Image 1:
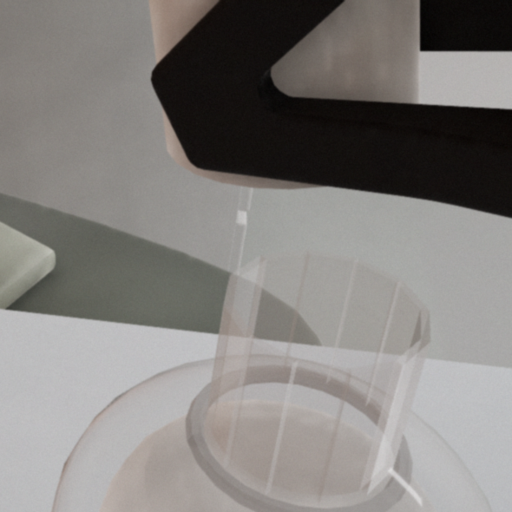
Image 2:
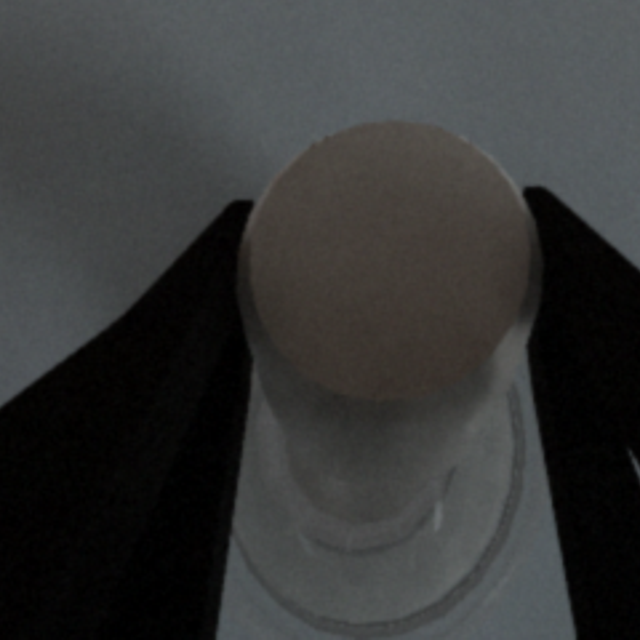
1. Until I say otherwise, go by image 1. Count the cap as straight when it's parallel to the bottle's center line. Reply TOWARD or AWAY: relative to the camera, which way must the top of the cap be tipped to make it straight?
TOWARD
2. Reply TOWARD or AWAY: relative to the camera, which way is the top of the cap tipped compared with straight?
AWAY
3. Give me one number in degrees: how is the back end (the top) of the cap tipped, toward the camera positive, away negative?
-2°
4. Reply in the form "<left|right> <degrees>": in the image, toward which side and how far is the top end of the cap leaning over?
left 12
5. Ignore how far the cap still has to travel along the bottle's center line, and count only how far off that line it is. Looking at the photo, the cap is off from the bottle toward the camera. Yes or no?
No
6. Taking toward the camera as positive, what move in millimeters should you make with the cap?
6.8 mm
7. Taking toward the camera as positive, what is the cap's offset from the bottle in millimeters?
-6.8 mm
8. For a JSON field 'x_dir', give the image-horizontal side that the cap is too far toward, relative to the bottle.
left
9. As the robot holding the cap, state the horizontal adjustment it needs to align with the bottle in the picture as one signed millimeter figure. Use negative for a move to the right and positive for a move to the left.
-10.6 mm
